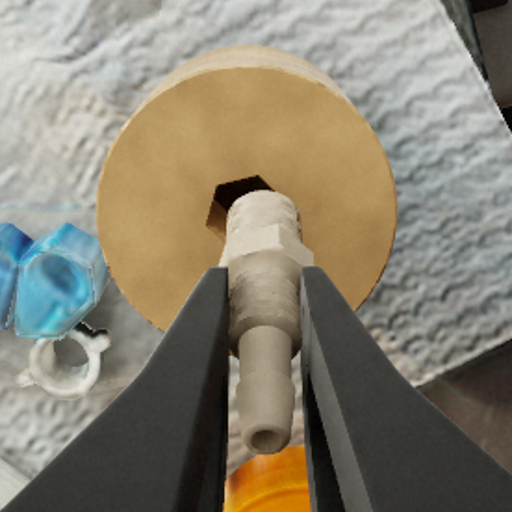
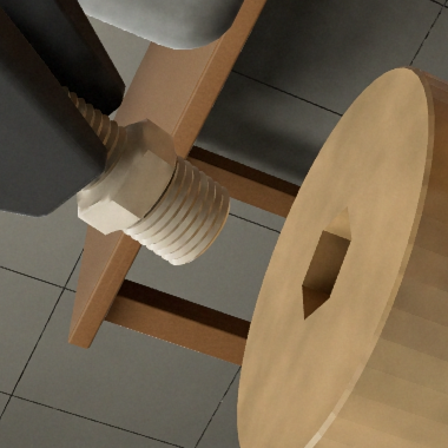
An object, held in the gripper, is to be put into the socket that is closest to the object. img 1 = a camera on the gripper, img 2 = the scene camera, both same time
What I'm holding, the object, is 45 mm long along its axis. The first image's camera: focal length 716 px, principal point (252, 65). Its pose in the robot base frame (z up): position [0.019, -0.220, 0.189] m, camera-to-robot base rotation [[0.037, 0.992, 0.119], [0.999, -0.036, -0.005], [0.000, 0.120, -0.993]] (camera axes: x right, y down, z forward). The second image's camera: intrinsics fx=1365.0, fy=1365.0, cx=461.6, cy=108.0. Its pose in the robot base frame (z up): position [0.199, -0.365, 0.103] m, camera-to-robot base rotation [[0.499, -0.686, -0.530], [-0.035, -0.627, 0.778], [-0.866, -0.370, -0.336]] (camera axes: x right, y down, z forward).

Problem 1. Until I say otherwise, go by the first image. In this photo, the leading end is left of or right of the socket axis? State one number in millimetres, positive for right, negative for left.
3

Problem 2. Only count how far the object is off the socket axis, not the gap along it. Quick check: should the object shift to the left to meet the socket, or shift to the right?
It should shift to the left.

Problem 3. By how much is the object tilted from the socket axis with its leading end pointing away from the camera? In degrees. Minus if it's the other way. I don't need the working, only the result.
-19

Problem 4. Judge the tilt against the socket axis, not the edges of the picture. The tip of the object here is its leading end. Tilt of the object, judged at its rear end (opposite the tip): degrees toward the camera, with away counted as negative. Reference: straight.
-19°

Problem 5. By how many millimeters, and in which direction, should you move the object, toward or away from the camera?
5 mm away from the camera

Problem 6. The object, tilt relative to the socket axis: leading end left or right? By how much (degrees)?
1° right
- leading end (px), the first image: (263, 218)
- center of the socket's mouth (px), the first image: (246, 215)
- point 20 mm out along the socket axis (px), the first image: (245, 251)
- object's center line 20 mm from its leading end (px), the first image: (264, 298)
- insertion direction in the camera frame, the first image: [0.00, -0.12, 0.99]
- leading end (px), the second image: (201, 227)
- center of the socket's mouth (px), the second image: (326, 262)
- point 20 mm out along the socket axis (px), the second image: (198, 215)
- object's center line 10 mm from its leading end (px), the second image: (148, 191)
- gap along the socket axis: 18 mm
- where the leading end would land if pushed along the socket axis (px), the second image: (311, 267)
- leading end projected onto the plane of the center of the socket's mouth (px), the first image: (262, 190)

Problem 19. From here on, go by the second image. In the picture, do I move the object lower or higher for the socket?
Move it higher in the picture.
